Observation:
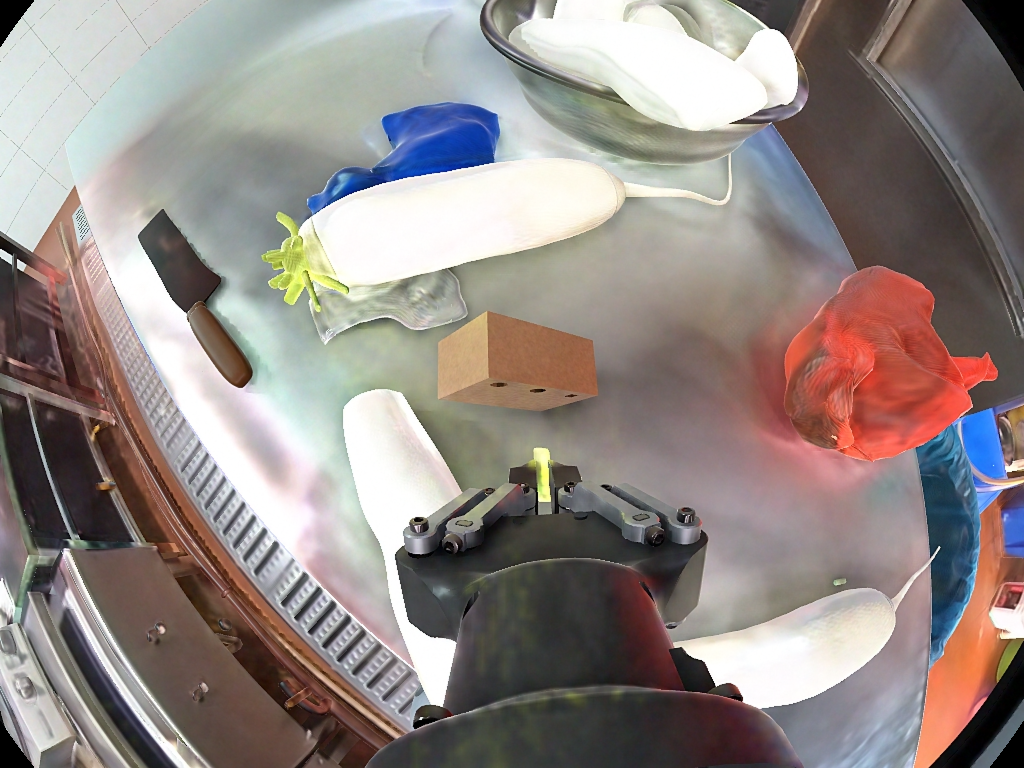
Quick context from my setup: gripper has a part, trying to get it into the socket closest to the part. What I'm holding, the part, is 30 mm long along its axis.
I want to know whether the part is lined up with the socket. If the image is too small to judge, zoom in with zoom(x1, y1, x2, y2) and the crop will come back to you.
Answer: zoom(450, 380, 630, 560)
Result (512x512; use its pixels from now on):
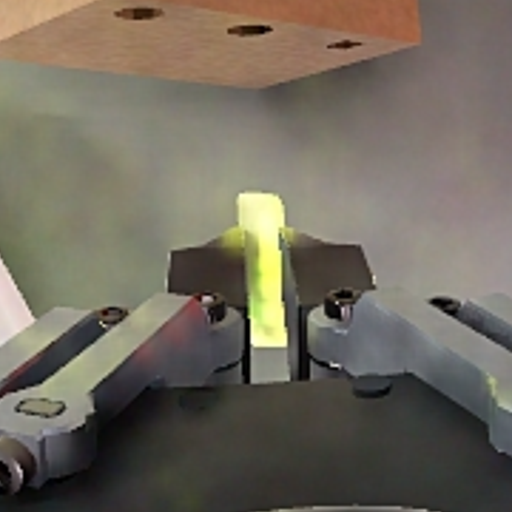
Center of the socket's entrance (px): [249, 30]
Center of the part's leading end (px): [258, 192]
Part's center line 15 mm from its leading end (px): [261, 269]
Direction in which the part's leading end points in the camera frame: [-0.02, -0.92, 0.39]
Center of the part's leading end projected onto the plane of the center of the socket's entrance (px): [249, 30]
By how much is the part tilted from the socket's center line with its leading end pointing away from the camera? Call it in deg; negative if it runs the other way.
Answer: 8.1
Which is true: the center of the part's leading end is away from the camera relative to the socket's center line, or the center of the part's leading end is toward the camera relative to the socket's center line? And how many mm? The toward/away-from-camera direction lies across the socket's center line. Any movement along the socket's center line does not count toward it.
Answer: Hard to tell from this view: somewhere between 7 mm toward and 4 mm away. I'd look again from closer, or from another side.
